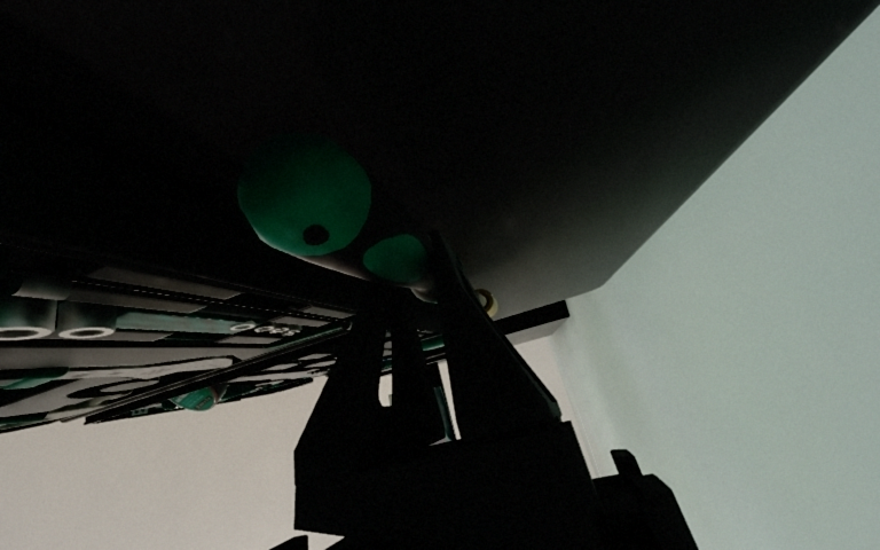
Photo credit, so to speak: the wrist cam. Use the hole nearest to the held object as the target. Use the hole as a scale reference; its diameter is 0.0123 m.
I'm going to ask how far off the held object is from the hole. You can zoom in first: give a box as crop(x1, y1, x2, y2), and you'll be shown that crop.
crop(440, 230, 560, 350)
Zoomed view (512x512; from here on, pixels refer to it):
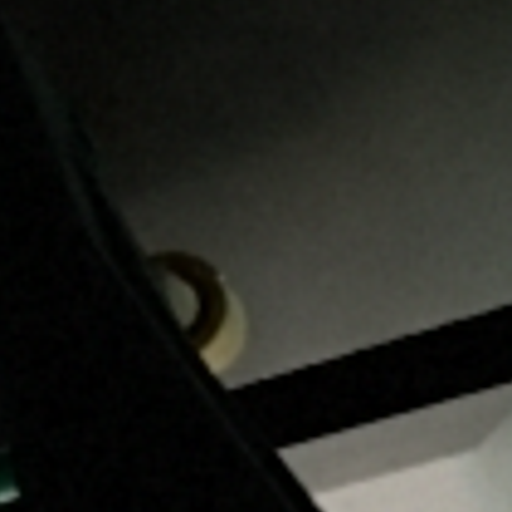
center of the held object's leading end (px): [171, 306]
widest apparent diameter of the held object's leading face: 54 px
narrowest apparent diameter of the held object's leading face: 52 px
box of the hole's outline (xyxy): [139, 273, 203, 338]
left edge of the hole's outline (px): [138, 307]
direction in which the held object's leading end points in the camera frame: [0.32, 0.20, 0.93]

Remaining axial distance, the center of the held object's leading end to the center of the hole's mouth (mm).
Hard to tell when looking along the axis: about 0 to 24 mm. A look from the side would help.
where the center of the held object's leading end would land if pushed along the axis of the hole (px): [177, 311]
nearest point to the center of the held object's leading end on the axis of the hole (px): [165, 300]
